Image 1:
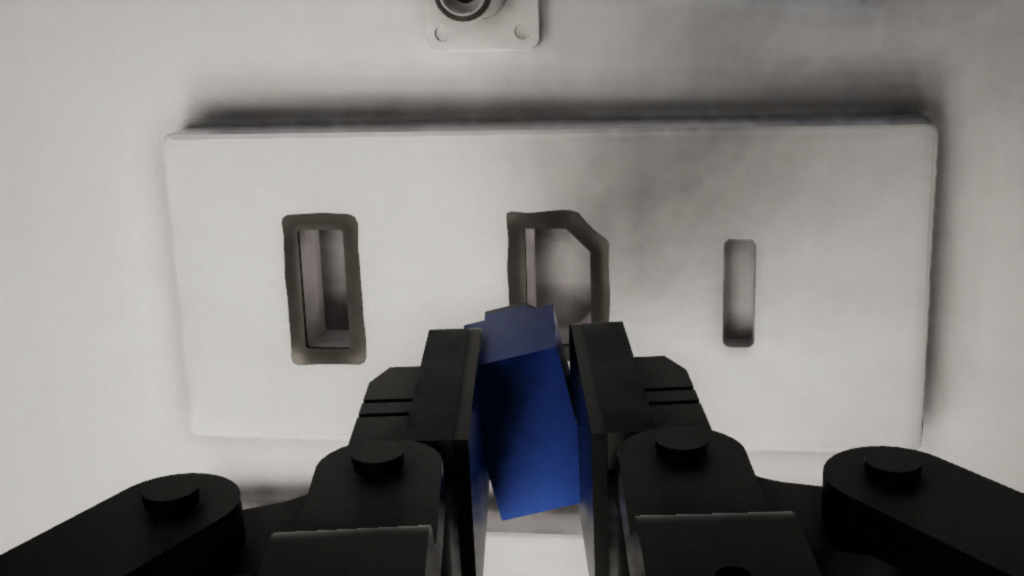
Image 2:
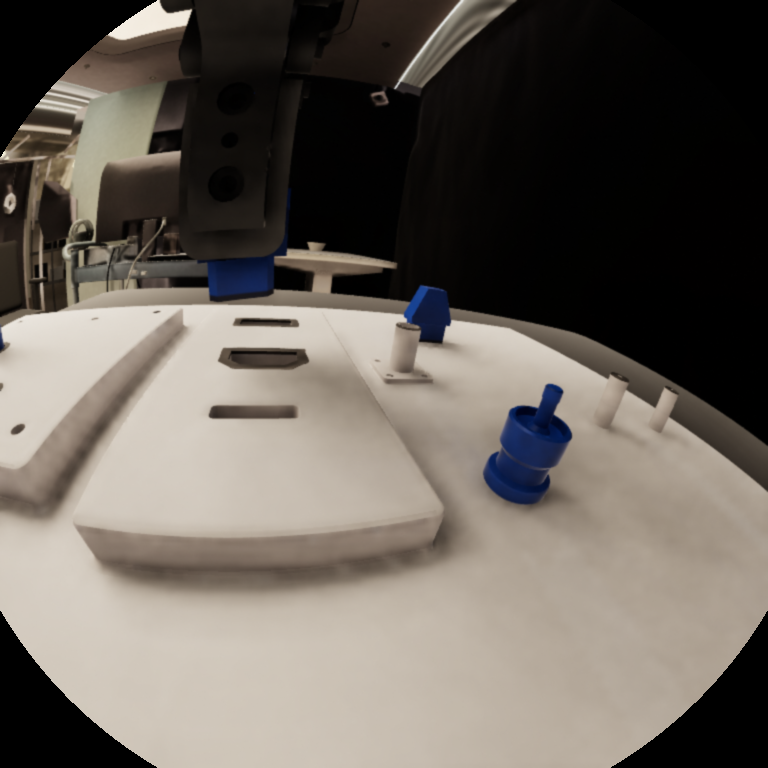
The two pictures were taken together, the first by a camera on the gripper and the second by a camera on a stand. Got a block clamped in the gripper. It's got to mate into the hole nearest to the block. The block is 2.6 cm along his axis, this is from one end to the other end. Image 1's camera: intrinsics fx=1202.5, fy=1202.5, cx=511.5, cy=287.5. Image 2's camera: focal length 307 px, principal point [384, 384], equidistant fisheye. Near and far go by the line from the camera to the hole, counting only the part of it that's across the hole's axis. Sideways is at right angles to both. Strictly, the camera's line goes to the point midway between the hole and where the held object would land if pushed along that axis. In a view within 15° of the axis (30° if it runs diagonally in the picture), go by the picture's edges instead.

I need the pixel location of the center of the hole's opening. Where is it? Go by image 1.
[557, 288]
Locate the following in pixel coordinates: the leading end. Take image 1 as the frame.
[526, 358]
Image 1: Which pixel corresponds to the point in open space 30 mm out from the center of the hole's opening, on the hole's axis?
[532, 344]
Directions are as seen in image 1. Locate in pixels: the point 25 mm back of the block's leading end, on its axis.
[528, 431]
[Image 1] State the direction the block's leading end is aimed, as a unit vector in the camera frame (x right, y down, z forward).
[0.00, -0.30, 0.95]
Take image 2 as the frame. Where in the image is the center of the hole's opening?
[262, 357]
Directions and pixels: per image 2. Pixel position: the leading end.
[241, 294]
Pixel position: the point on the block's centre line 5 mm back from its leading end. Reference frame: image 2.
[240, 275]
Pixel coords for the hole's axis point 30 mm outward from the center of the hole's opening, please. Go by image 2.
[269, 238]
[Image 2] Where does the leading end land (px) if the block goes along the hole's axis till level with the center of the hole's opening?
[240, 353]
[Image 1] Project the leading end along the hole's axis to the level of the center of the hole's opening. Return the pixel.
[540, 327]
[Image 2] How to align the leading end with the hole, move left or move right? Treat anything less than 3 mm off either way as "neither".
Right
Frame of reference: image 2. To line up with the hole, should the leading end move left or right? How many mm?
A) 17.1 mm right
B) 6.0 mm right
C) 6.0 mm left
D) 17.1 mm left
B
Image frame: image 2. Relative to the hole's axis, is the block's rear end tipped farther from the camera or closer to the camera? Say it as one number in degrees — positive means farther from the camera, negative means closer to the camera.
-8
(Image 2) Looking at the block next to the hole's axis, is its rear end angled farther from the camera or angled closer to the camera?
Closer
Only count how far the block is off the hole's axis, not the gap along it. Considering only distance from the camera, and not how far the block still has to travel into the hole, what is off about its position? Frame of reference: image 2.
It is too far from the camera
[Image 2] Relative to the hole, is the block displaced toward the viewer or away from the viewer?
Away from the viewer
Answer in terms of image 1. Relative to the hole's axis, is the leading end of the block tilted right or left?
Left
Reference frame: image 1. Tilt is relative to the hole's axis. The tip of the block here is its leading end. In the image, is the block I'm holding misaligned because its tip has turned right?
No
